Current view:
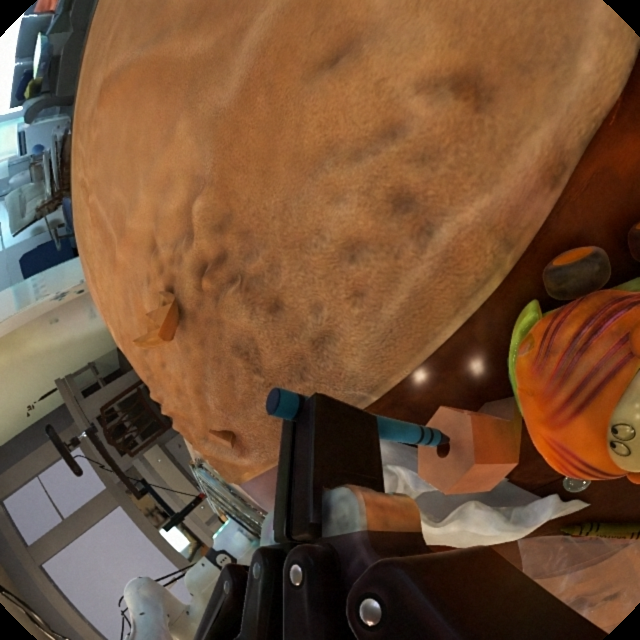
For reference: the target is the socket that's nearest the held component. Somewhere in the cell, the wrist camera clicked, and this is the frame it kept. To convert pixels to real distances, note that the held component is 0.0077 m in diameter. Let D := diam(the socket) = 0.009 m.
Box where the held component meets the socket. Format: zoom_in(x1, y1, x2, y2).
zoom_in(380, 370, 500, 490)
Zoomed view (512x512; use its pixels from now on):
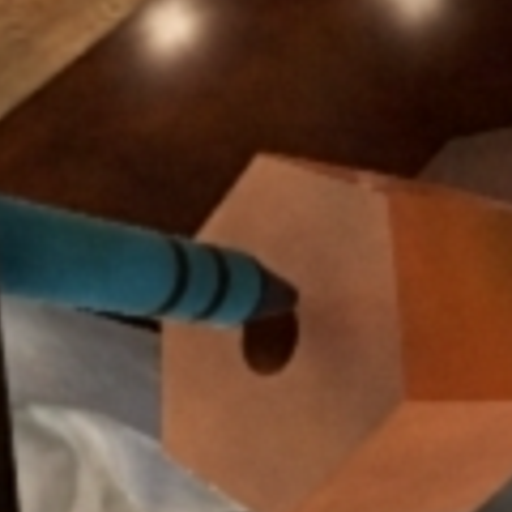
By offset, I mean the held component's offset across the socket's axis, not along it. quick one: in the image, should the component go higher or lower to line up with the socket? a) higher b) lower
b
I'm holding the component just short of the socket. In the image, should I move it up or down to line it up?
down
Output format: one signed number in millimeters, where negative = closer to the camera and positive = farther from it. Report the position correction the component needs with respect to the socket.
5
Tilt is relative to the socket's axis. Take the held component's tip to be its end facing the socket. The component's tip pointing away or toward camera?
away
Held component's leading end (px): [290, 298]
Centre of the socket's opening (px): [269, 335]
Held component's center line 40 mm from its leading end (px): [43, 254]
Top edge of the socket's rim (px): [275, 294]
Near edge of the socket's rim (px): [298, 338]
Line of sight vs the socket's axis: 46 deg
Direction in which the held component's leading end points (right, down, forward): [0.80, 0.37, 0.47]
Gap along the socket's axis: 2 mm
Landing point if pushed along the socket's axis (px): [305, 299]
